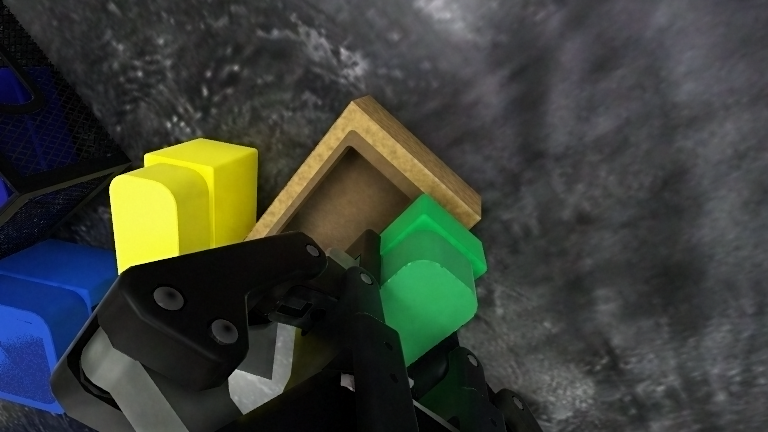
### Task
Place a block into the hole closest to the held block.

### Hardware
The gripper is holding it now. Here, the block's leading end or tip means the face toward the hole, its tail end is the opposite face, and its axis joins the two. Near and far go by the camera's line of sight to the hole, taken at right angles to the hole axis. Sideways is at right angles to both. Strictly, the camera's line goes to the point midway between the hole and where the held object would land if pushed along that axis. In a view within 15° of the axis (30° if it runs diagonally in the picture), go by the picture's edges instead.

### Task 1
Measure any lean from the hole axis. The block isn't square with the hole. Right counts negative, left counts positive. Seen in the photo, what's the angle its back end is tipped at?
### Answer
-8°
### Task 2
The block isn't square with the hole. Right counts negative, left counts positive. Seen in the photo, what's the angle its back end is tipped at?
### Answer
-8°
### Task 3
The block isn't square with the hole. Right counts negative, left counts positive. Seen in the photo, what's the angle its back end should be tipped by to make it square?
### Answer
8°
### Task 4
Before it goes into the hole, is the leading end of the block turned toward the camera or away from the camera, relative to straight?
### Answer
toward
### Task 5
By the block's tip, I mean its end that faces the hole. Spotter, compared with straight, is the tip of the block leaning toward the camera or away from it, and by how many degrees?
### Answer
Toward the camera, 2°
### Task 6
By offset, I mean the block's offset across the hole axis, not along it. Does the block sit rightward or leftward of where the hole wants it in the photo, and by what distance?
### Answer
Rightward, 31.9 mm
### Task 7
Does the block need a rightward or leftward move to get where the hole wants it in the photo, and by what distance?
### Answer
Leftward, 31.9 mm
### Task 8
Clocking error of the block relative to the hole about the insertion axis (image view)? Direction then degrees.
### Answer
CW 2 deg
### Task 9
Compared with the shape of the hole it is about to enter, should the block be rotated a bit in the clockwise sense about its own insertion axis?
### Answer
No
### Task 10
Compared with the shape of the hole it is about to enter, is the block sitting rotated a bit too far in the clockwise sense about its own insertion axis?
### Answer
Yes
